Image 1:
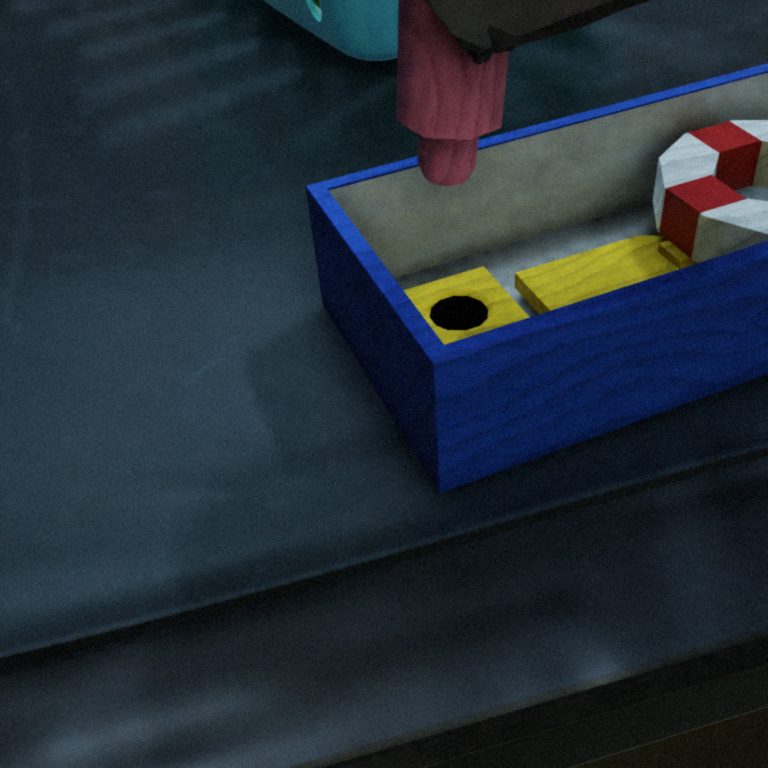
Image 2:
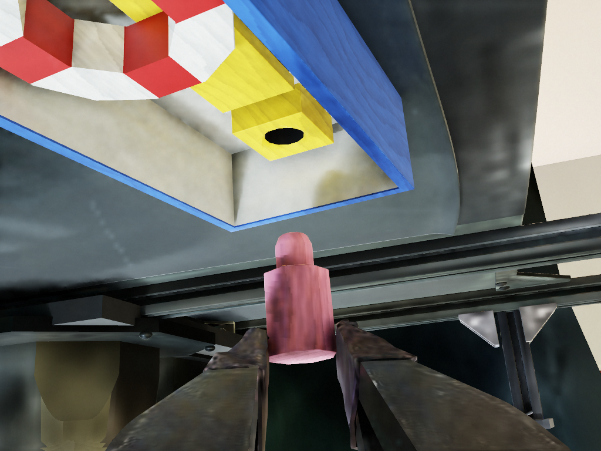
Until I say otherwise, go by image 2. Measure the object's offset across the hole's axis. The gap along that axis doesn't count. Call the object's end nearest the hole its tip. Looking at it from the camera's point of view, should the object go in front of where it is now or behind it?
front
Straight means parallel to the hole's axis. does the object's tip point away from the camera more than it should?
yes
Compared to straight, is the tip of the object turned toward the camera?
No
